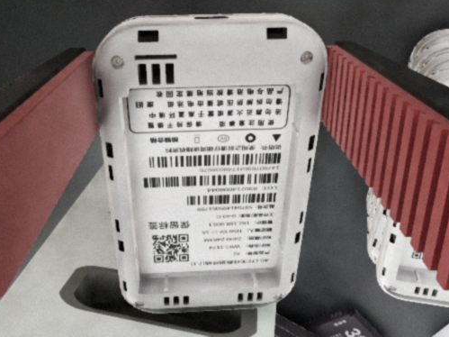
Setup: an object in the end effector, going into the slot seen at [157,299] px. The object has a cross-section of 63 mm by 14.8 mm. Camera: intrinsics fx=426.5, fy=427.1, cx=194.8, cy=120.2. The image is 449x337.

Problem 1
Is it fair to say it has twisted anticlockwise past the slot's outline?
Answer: Yes
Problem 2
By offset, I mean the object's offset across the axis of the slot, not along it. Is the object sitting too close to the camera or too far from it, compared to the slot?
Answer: Too close
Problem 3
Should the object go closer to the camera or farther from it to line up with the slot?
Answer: Farther
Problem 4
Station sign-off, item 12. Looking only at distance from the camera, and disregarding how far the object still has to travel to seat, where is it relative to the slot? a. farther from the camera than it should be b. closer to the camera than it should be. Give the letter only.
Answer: b
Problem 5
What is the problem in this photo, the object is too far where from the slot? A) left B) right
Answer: B
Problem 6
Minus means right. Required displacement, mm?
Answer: 19.3 mm
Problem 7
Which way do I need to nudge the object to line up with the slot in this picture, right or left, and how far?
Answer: Left, 19.3 mm
